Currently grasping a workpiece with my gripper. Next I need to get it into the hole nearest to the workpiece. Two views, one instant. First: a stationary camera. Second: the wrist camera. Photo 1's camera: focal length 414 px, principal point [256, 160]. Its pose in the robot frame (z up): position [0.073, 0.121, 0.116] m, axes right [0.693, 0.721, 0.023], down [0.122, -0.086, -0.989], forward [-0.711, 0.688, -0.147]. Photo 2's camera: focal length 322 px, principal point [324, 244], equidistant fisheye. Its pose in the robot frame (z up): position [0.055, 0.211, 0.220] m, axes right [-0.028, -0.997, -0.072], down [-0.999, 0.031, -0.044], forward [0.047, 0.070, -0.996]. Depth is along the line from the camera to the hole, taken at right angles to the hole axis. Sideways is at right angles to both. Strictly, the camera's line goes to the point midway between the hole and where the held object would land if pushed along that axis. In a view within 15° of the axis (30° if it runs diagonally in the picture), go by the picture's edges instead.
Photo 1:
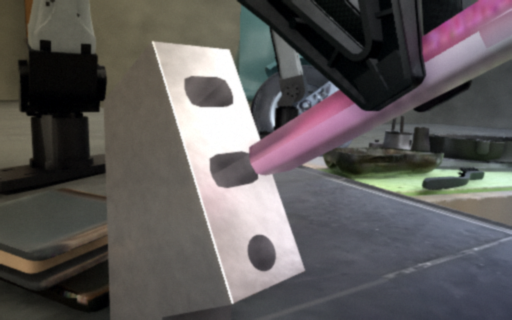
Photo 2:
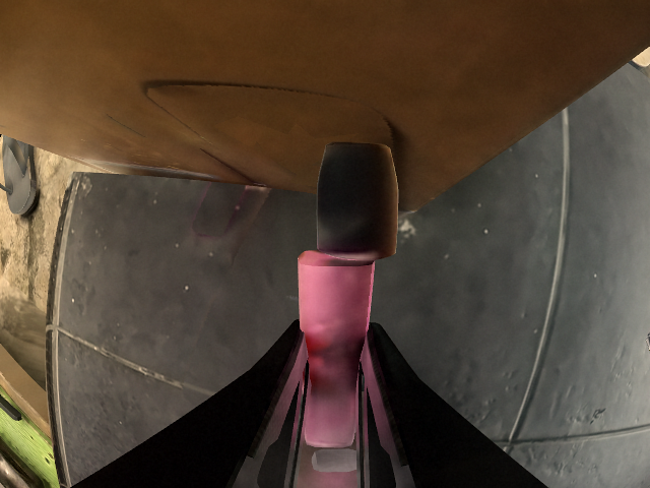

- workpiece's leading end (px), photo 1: [272, 157]
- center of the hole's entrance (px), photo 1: [234, 169]
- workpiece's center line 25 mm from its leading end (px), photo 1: [326, 128]
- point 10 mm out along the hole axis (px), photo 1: [252, 159]
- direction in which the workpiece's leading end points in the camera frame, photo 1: [-0.58, 0.33, 0.75]
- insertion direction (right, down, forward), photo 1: [-0.62, 0.35, 0.70]
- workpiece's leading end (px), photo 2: [329, 437]
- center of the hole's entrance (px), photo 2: [335, 460]
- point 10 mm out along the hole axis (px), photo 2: [334, 450]
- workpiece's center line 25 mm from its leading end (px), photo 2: [330, 403]
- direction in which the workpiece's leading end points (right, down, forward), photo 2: [-0.01, 0.91, 0.41]
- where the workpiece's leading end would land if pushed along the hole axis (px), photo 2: [331, 455]
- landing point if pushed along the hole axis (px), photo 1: [240, 174]

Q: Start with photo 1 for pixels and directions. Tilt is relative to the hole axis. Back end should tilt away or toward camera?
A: away

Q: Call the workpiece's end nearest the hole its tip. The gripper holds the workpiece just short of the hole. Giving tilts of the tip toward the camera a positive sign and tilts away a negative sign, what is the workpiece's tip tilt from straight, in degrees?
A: -4°

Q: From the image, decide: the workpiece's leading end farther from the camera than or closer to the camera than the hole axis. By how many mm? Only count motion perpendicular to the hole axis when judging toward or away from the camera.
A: 1.3 mm farther

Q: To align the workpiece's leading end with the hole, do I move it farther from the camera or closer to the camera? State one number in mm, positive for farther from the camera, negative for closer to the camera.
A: -1.3
